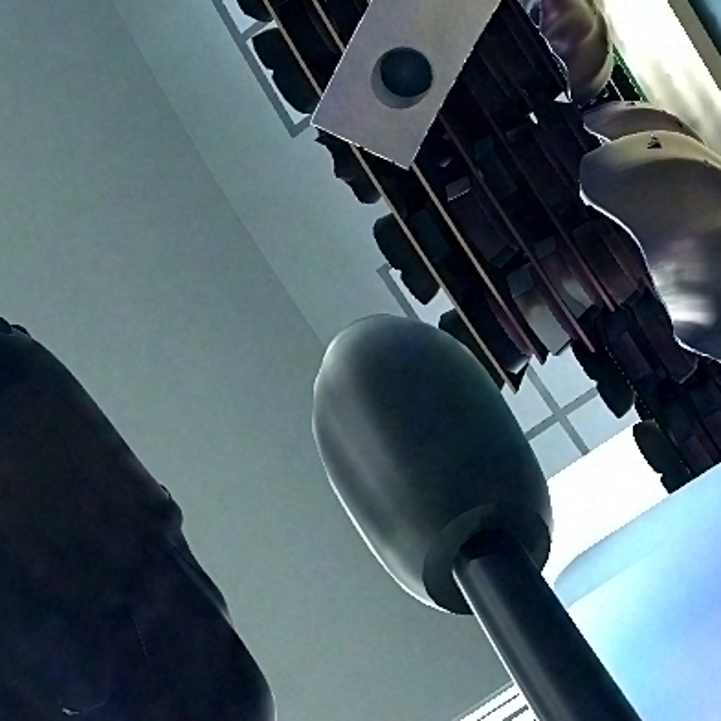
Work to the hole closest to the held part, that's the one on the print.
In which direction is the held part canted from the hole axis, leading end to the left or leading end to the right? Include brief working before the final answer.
Leading end at x=375, y=364
30 mm back along its center line: x=493, y=592
If it were straight, that would be at x=330, y=573
The difference has a component of 141.1 px to the right
At about 15.79 px/mm, that's 141.1 / 15.79 = 8.9 mm
Its rear end leans asin(8.9 / 30) = 17° that way, so its leading end points to the left
Final answer: left
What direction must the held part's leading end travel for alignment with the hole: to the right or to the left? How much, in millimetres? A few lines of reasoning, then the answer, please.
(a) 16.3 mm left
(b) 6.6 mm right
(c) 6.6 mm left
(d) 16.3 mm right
Leading end at x=375, y=364, hole at x=401, y=78
Gap along the axis ≈ 182.5 mm
Pushed straight in, it lands at x=466, y=68
Its miss has a component of 65.5 px to the right
Scale that way ≈ 4.02 px/mm
Offset = 65.5 / 4.02 = 16.3 mm
Final answer: a
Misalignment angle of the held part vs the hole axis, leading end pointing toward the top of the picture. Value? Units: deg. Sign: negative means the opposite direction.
+10
